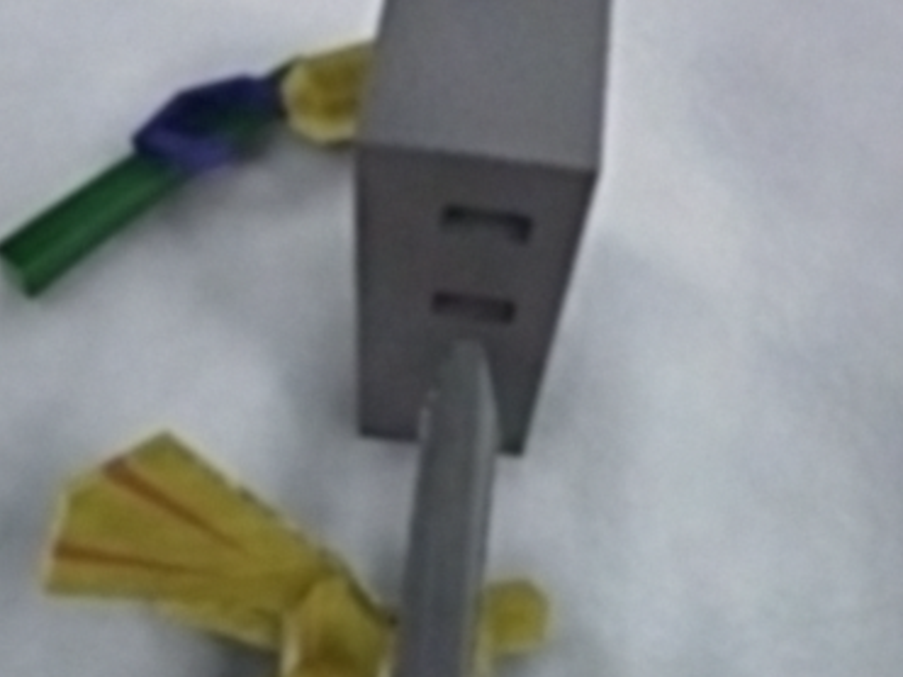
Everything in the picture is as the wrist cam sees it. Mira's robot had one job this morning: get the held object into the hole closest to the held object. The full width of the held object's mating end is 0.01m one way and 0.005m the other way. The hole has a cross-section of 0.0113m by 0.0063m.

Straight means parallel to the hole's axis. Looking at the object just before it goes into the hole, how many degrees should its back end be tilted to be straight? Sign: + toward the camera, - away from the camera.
-3°
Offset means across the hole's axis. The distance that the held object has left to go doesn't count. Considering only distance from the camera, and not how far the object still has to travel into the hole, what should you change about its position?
Move it closer to the camera
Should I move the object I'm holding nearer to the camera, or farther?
I should move it nearer.
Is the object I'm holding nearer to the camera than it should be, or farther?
It's farther than it should be.
